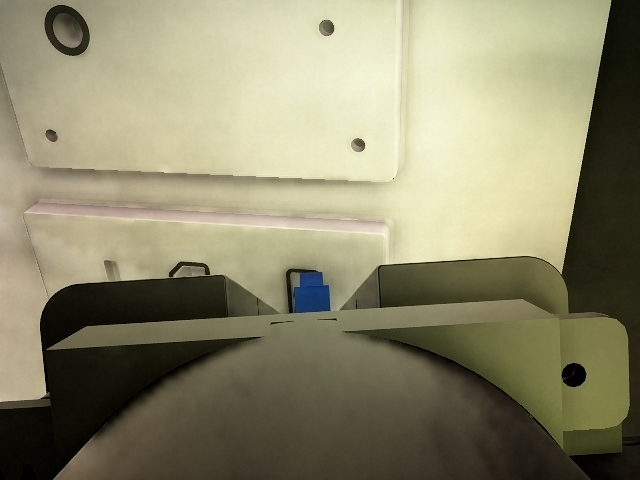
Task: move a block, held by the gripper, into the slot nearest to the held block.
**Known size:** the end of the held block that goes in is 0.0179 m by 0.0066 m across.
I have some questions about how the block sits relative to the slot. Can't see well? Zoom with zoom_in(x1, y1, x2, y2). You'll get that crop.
zoom_in(260, 210, 420, 370)
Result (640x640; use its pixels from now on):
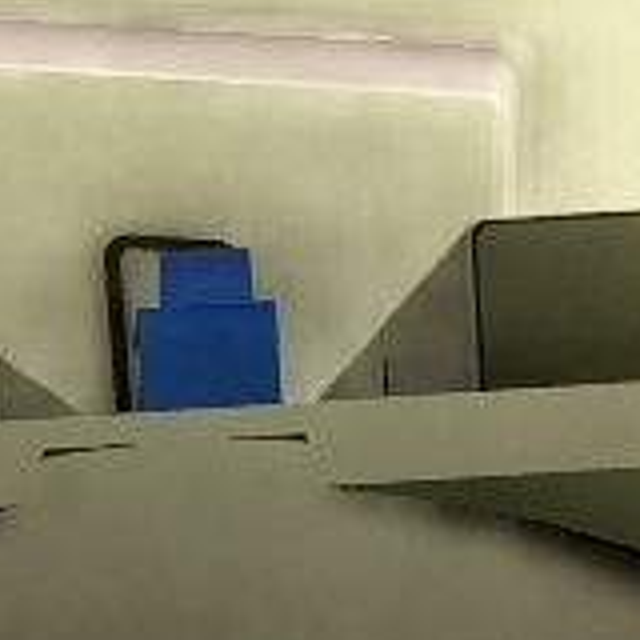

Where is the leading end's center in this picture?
(210, 352)

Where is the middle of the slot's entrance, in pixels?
(181, 365)

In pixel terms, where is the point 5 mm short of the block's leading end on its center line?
(212, 391)

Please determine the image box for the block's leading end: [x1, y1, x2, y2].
[158, 246, 259, 453]

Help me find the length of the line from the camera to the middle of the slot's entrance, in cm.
18.5 cm

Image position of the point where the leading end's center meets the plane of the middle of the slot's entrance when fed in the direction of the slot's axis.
(223, 317)

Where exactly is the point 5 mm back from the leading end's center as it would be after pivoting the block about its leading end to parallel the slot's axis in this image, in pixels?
(195, 391)

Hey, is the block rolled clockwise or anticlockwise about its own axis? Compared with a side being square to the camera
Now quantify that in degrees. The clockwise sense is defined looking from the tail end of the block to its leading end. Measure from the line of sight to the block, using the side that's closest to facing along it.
0.7° anticlockwise

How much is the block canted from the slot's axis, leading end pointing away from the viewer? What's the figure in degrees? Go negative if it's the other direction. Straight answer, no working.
5.2

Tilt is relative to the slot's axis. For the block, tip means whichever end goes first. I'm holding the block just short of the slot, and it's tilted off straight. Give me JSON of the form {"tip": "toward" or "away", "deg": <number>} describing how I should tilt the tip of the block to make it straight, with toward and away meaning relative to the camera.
{"tip": "toward", "deg": 5.2}

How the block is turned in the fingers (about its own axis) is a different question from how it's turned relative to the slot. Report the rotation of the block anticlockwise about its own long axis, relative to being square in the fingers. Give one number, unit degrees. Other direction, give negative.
-0.5

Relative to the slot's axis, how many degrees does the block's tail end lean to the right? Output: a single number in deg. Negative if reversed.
12.7

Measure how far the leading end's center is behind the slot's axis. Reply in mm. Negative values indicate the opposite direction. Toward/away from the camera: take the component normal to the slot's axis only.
-5.6
